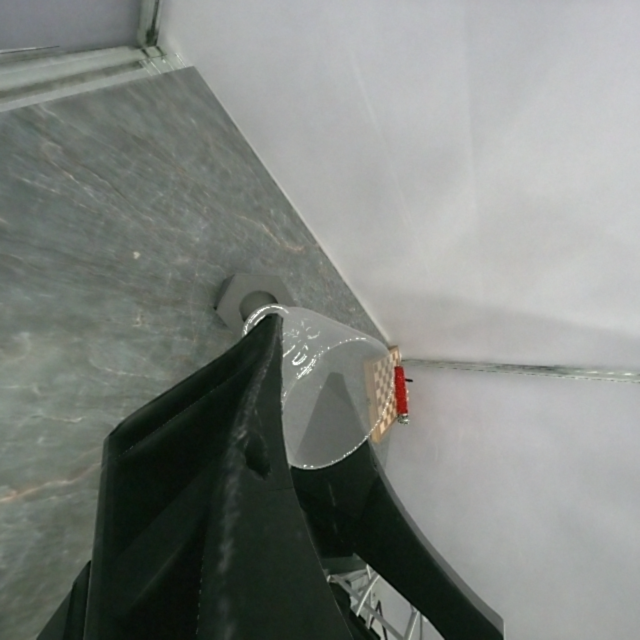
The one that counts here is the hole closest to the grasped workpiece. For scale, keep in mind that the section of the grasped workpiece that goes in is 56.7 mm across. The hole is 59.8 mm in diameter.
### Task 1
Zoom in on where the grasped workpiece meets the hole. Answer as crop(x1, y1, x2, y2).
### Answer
crop(140, 250, 360, 470)
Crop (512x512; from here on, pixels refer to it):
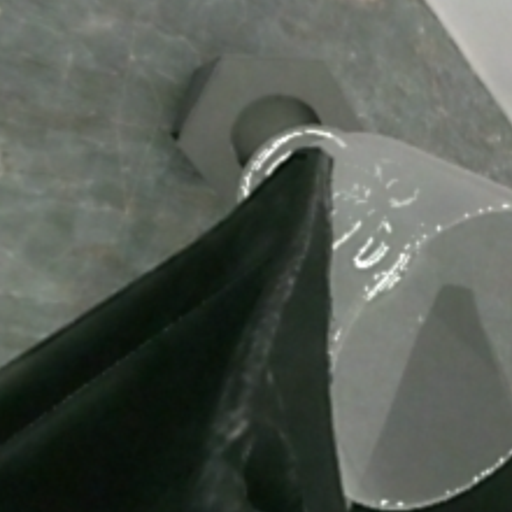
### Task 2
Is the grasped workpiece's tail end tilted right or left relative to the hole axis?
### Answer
Right
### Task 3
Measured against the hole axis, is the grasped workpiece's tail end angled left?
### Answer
No
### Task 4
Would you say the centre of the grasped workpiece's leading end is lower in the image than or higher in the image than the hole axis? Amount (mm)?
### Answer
Higher, 5.7 mm
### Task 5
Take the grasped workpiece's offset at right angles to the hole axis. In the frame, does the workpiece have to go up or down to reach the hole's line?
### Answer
It has to go down in the frame.
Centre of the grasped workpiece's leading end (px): (310, 191)
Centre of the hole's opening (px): (279, 139)
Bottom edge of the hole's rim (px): (283, 181)
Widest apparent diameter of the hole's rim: 94 px
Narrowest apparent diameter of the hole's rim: 88 px
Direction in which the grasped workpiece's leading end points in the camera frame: [-0.50, -0.24, 0.83]
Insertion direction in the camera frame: [-0.41, -0.27, 0.87]
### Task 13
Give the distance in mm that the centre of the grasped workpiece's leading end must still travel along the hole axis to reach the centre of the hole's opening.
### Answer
Hard to tell when looking along the axis: about 114 to 146 mm. A look from the side would settle it.
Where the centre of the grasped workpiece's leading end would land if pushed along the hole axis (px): (274, 131)
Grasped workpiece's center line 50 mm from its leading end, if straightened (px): (340, 243)
